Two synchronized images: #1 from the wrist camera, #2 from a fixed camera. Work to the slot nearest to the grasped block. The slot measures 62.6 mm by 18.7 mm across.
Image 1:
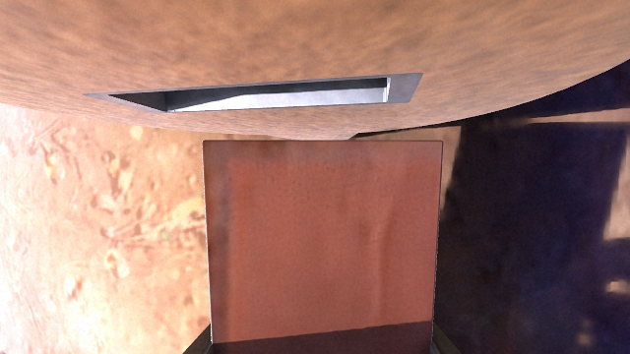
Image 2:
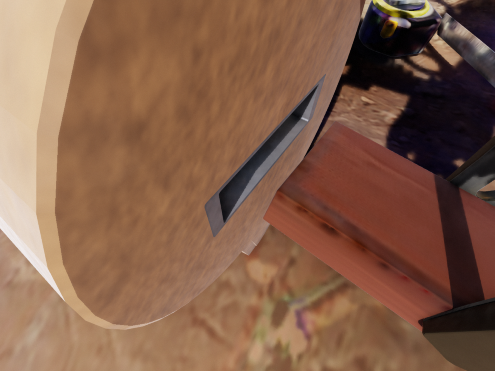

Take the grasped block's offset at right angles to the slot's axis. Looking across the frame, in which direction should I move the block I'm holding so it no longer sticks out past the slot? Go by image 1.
To the left.
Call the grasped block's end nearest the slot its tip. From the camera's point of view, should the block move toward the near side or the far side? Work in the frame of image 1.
Toward the near side.
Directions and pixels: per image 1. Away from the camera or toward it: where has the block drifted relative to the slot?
Away from it
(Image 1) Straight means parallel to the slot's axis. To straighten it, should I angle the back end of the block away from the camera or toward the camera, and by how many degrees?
Toward the camera, 6 degrees
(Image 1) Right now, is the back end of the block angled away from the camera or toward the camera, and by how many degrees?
Away from the camera, 6 degrees
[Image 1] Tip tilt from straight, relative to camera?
6° toward the camera.
